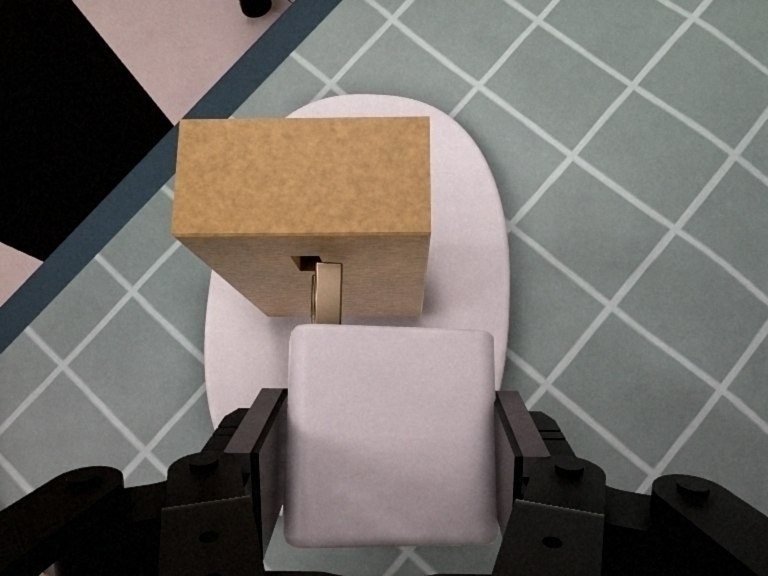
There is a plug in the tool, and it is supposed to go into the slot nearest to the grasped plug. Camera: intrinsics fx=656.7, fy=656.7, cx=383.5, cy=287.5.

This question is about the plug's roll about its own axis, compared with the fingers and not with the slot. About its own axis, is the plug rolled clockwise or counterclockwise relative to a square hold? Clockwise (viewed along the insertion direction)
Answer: clockwise
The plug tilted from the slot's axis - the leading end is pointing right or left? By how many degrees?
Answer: 0°
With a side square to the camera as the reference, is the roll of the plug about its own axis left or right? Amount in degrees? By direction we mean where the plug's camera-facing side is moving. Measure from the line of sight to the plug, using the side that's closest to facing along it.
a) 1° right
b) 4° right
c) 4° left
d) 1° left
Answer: b
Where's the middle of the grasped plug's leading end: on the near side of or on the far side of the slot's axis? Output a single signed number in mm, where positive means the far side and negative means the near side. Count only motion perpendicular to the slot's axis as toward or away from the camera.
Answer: -8.7
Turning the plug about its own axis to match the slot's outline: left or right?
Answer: left
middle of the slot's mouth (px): (309, 263)
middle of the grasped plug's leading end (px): (326, 269)
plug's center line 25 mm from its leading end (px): (323, 374)
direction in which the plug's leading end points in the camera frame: [0.01, -0.98, 0.22]
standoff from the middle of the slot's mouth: 3.5 mm
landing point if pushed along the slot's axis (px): (327, 255)
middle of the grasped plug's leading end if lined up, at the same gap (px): (308, 277)
